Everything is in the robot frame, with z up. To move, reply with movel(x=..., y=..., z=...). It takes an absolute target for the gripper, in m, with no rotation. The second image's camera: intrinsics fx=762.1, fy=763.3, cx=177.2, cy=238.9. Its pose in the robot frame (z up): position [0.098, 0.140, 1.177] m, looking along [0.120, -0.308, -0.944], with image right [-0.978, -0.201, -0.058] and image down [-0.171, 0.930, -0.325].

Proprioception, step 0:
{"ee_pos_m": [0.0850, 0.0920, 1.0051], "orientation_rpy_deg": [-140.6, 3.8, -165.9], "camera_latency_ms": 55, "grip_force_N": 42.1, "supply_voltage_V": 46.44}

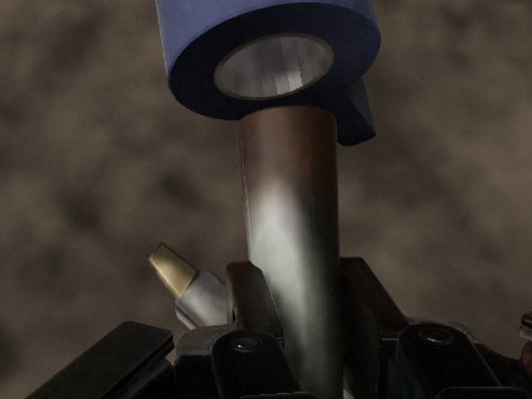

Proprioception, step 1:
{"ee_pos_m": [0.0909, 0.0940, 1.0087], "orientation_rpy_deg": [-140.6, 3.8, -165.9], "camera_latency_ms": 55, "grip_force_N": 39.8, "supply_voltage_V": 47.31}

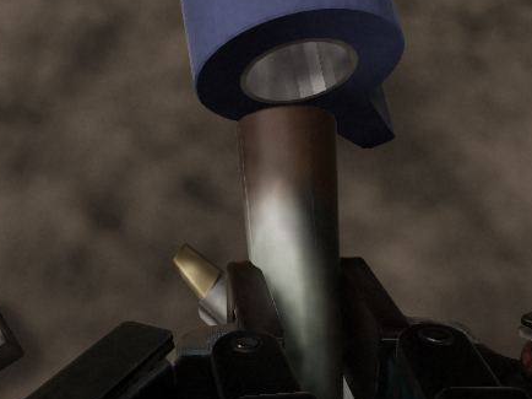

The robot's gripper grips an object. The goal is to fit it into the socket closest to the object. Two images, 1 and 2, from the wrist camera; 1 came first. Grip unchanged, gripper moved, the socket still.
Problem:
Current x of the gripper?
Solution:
0.0909
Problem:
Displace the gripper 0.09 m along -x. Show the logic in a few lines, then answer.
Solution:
Now at [0.0909, 0.0940, 1.0087]
Move by [-0.0900, 0.0000, 0.0000]
x: 0.0909 - 0.0900 = 0.0009
y: 0.0940 + 0.0000 = 0.0940
z: 1.0087 + 0.0000 = 1.0087
Final answer: movel(x=0.0009, y=0.0940, z=1.0087)
